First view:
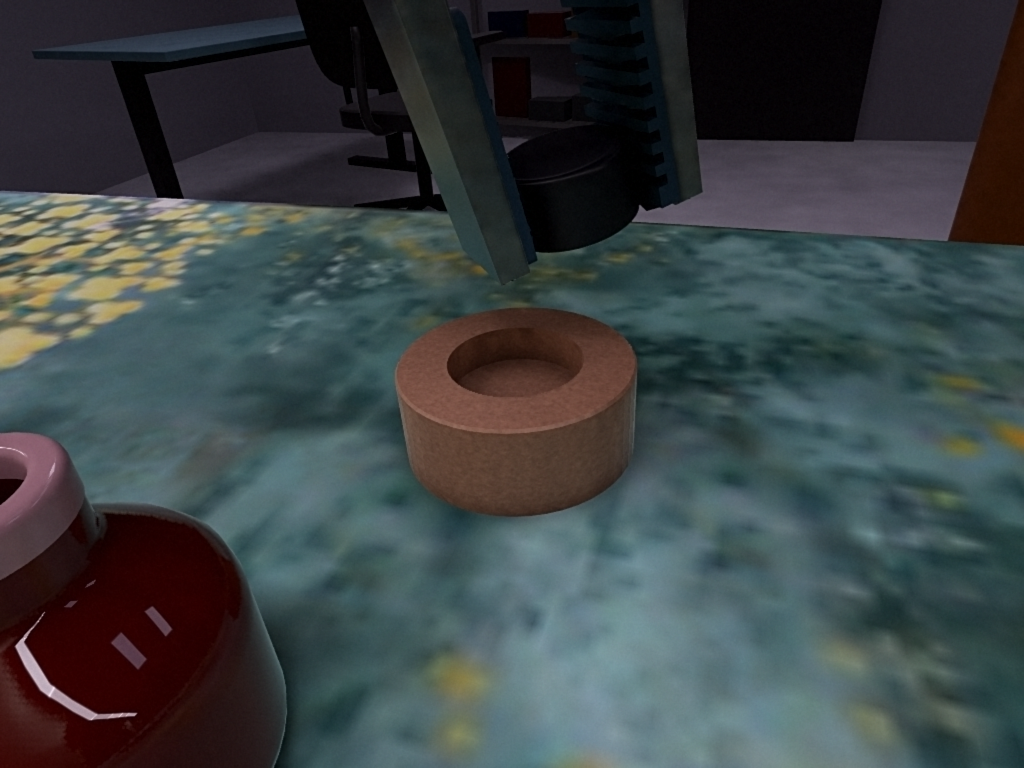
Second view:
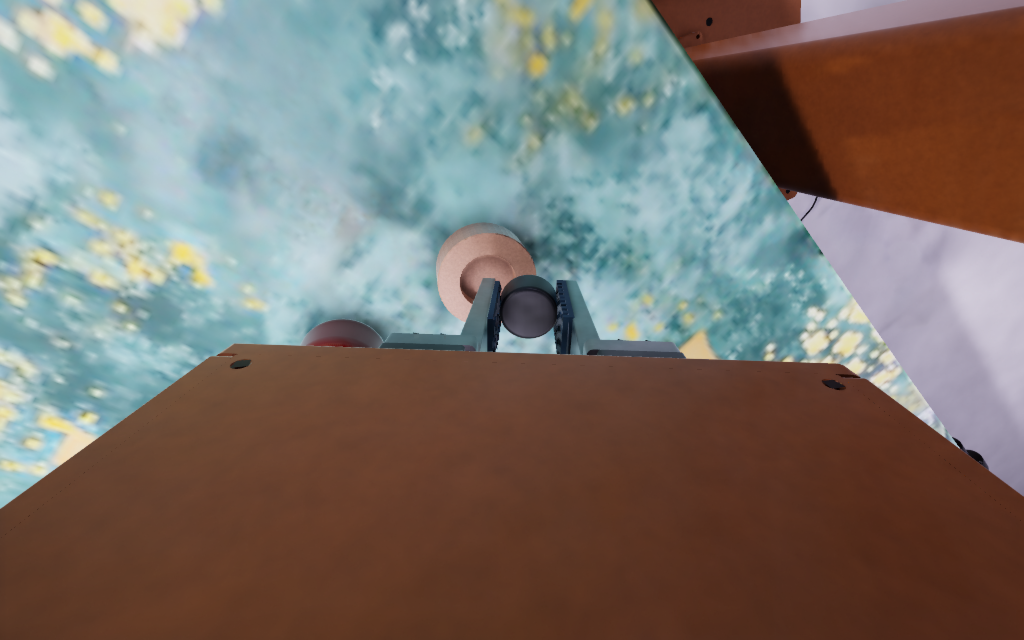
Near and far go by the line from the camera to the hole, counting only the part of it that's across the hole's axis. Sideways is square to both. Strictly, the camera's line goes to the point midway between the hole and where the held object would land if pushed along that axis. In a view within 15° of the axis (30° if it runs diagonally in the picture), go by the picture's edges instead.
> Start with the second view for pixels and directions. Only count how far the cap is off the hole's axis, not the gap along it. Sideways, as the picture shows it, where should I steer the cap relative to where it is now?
Further left
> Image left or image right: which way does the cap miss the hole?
Image right
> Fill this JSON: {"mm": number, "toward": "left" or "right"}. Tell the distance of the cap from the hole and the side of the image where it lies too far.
{"mm": 13.7, "toward": "right"}
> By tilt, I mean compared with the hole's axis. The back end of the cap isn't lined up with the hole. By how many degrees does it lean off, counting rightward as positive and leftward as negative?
-13°
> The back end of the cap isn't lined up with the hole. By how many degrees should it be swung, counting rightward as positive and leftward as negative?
+13°
